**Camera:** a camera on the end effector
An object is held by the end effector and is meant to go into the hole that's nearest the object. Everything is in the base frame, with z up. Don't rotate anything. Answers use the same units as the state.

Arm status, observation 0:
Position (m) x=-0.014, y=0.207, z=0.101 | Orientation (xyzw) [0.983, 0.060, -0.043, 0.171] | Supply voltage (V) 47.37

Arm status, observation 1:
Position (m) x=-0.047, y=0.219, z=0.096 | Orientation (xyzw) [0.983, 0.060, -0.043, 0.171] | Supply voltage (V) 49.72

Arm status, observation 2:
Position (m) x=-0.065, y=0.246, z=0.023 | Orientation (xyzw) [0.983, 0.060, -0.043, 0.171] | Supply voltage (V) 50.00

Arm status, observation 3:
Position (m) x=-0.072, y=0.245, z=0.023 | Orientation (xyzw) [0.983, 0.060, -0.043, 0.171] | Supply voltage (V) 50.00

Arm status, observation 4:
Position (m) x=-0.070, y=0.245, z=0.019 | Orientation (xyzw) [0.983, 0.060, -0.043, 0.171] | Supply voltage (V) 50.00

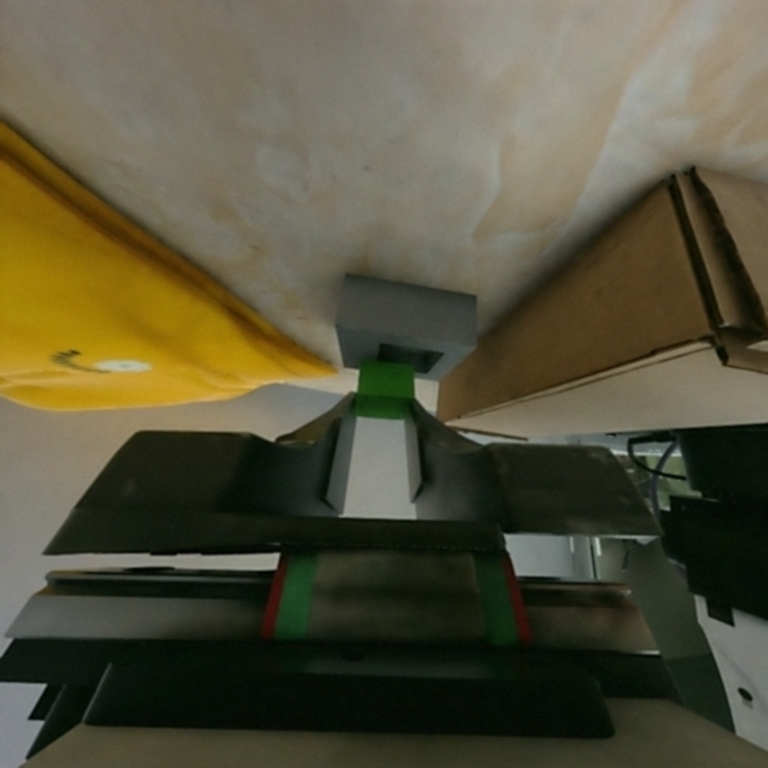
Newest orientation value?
[0.983, 0.060, -0.043, 0.171]

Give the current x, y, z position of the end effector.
x=-0.070, y=0.245, z=0.019

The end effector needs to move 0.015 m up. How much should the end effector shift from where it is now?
x=0.000, y=0.000, z=0.015
